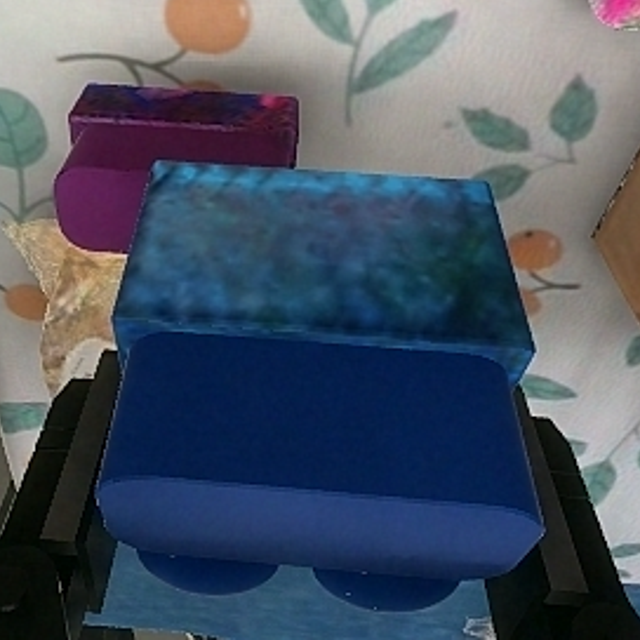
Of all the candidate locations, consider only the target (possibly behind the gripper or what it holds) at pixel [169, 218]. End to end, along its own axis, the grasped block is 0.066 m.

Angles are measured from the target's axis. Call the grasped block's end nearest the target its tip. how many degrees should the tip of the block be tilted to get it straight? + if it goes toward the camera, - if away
-8°
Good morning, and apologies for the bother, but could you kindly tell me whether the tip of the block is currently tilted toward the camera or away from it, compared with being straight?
Toward
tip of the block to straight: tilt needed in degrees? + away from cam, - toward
+8°
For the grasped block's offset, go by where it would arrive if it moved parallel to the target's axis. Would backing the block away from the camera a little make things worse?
No
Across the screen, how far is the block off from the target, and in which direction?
33.3 mm to the right
